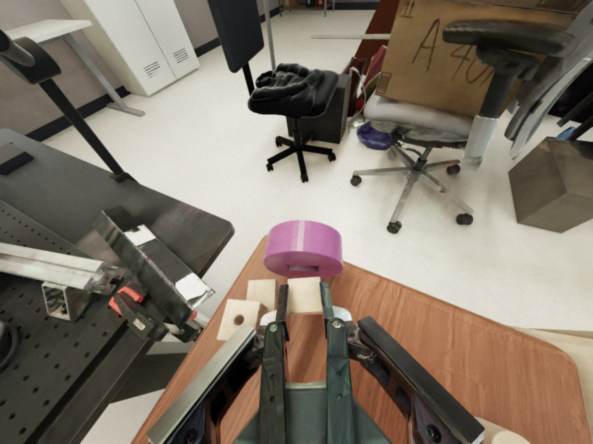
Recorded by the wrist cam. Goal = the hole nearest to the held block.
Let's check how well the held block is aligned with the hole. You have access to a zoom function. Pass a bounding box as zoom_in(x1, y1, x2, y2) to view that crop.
zoom_in(240, 230, 340, 330)
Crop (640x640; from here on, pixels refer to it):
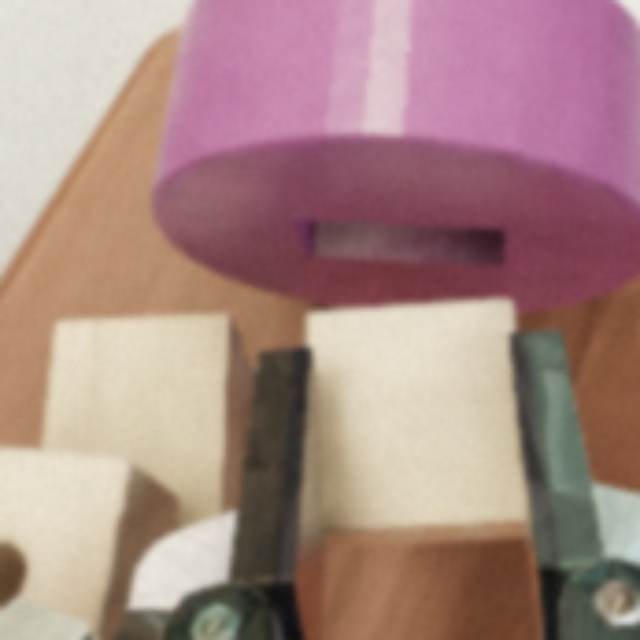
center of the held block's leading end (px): x=412, y=318
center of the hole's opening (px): x=401, y=243
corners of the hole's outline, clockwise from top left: x=293, y=219, x=504, y=229, x=504, y=266, x=307, y=256
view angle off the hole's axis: 71 deg
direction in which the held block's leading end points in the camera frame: [-0.04, -0.83, 0.55]
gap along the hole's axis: 11.9 mm
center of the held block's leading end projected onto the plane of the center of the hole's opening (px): x=416, y=239
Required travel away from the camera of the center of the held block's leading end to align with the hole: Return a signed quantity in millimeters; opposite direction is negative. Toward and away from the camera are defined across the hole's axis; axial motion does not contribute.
2.2
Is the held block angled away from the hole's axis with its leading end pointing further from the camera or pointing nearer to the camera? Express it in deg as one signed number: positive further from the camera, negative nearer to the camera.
1
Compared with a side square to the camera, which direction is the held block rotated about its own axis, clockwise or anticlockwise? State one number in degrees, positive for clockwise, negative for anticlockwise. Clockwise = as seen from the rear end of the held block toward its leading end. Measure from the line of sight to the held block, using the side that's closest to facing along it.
-3
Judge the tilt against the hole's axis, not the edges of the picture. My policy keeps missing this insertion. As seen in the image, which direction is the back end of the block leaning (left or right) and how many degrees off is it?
Right, 7 degrees
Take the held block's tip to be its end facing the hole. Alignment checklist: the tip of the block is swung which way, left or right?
left
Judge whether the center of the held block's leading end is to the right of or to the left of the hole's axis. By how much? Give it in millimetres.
right, 2.3 mm
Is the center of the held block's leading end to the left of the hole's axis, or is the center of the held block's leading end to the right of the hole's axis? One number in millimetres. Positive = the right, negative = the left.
2.3
